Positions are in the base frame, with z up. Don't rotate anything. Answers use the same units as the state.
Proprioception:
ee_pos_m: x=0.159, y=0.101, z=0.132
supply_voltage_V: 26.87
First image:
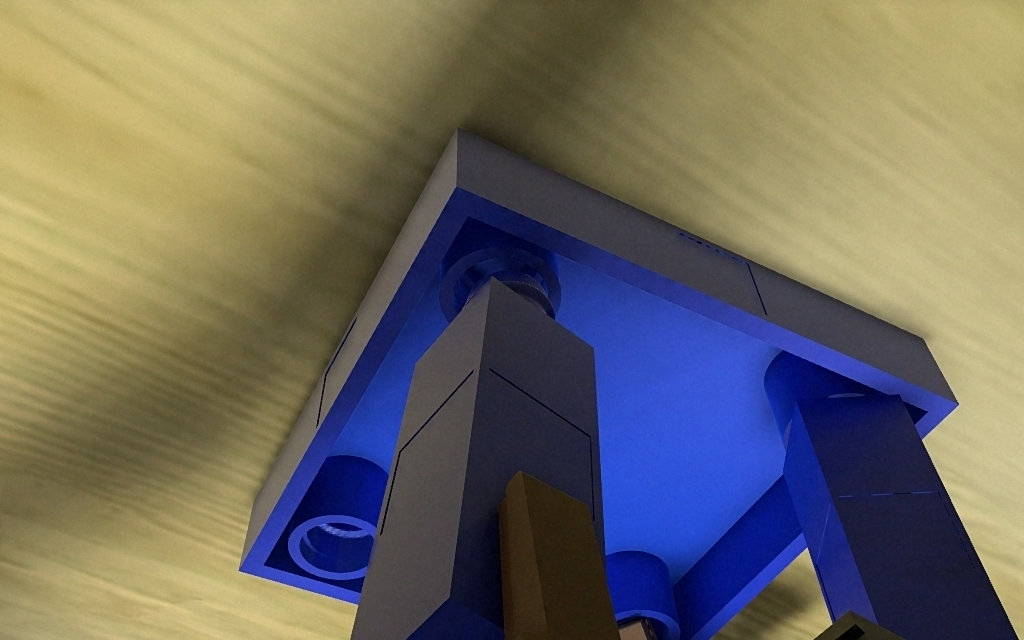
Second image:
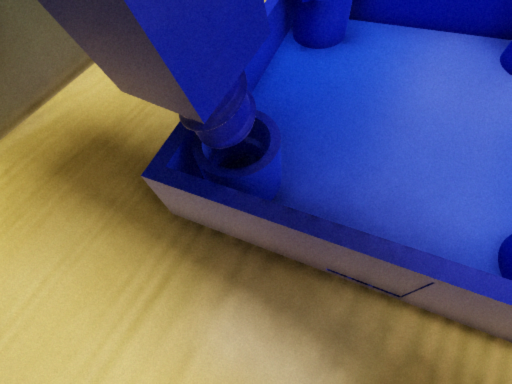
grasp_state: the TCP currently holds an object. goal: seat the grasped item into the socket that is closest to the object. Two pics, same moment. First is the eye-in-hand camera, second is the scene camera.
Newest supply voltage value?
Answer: 26.87 V
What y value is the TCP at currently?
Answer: 0.101
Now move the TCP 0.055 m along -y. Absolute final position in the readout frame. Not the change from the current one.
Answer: x=0.159, y=0.046, z=0.132
